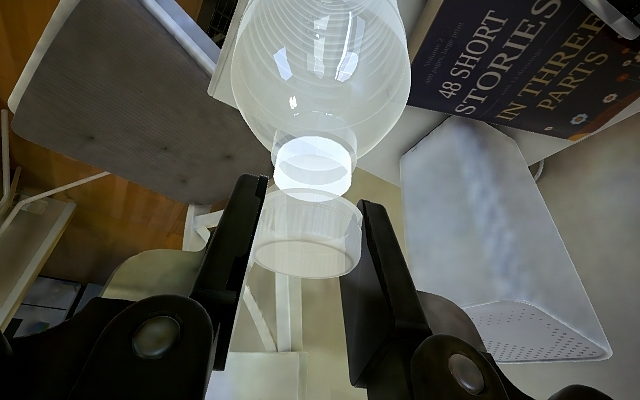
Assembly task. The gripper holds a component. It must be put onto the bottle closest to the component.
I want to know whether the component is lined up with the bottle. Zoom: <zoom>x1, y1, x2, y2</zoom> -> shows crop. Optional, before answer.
<zoom>230, 100, 420, 290</zoom>
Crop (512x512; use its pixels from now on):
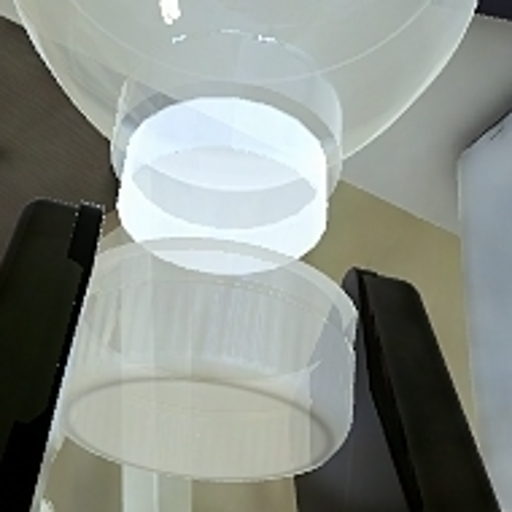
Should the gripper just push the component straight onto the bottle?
Yes. It's lined up and straight, so slide it straight on.
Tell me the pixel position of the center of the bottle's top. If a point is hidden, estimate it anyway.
[221, 218]
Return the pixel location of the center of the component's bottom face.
[211, 321]
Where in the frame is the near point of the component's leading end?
[218, 237]
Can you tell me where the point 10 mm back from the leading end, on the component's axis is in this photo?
[199, 420]
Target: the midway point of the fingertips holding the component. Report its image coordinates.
[203, 319]
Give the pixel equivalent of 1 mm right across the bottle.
9.6
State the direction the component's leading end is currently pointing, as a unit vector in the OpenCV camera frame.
[0.08, -0.83, 0.54]
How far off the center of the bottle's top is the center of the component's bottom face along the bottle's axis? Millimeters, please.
12.4 mm
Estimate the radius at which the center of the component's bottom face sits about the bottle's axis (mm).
0.3 mm
